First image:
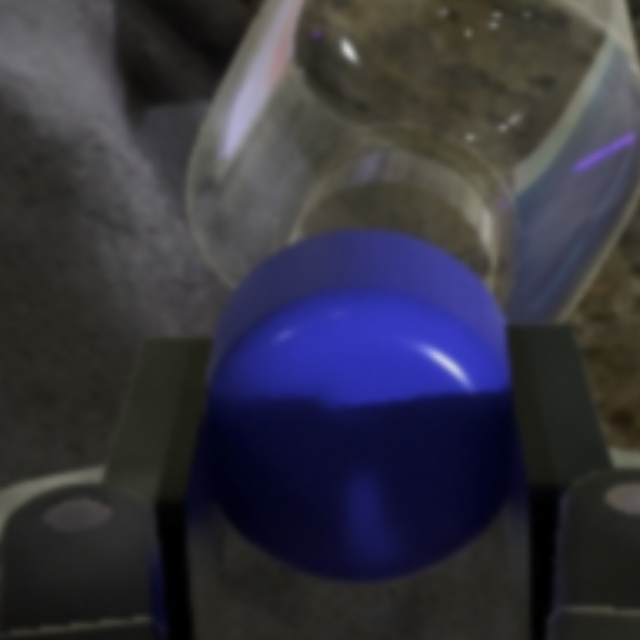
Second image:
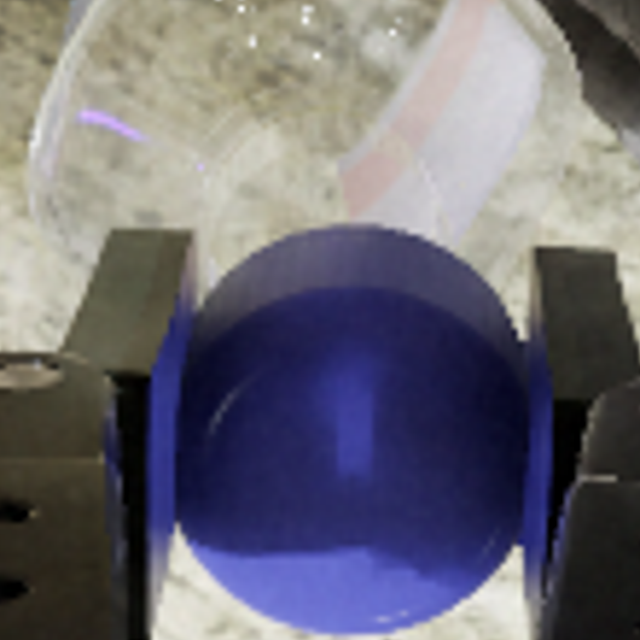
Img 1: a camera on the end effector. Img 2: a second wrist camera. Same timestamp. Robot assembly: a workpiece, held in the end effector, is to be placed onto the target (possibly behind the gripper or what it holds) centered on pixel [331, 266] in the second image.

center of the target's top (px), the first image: (386, 282)
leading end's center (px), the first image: (361, 370)
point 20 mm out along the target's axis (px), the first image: (371, 346)
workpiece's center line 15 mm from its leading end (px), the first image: (359, 433)
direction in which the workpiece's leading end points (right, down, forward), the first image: [0.04, -0.34, 0.94]
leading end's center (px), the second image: (352, 393)
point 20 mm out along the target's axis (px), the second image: (345, 334)
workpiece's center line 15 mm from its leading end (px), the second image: (351, 461)
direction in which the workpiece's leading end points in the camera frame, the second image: [0.05, -0.20, 0.98]
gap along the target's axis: 30.4 mm
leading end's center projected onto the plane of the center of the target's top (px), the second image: (331, 282)
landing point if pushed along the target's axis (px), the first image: (385, 269)
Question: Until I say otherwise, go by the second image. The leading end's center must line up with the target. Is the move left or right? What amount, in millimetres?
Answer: 0.3 mm right
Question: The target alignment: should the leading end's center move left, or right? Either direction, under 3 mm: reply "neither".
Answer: neither
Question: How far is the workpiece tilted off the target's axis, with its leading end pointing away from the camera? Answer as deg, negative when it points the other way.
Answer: +1
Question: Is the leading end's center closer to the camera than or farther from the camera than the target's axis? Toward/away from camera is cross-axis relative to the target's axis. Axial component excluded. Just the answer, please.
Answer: farther
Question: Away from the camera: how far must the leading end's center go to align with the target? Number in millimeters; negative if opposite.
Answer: -1.7
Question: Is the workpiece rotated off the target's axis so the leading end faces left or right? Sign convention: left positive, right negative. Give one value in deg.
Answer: -5
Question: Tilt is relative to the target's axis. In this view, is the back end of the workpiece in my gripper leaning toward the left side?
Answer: Yes
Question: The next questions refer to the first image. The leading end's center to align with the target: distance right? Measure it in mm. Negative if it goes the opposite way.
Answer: +0.5
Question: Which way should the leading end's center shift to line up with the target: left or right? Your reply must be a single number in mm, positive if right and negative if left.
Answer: +0.5
